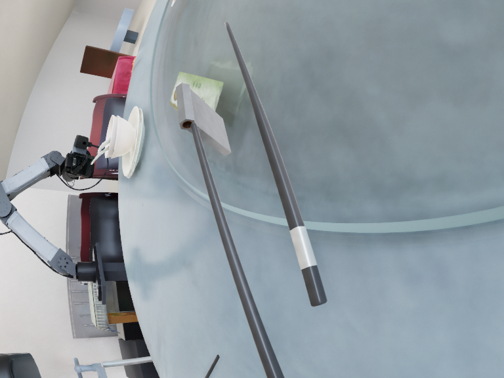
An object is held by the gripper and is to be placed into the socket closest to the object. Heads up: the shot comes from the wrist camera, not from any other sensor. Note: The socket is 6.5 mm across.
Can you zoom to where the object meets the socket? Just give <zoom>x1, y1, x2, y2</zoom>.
<zoom>140, 80, 240, 180</zoom>
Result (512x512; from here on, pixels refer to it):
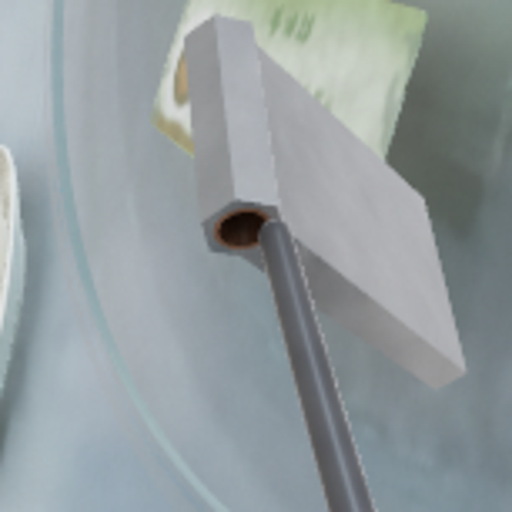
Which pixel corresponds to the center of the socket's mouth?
(243, 229)
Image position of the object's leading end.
(272, 227)
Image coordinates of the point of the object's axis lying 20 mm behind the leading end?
(304, 344)
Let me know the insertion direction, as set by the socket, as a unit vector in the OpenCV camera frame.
[-0.24, -0.87, 0.43]
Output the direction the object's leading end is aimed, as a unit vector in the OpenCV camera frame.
[-0.32, -0.84, 0.44]
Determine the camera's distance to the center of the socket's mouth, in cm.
17.5 cm
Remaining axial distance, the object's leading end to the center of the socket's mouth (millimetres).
1 mm
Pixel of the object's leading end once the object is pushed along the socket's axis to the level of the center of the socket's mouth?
(271, 220)
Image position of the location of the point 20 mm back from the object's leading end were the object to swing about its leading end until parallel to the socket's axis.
(291, 349)
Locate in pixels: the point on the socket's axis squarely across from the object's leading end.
(244, 236)
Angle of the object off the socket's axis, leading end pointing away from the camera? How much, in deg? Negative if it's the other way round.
2
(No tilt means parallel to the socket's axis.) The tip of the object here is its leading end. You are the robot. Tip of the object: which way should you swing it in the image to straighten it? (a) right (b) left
a
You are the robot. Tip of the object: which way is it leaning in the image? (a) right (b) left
b
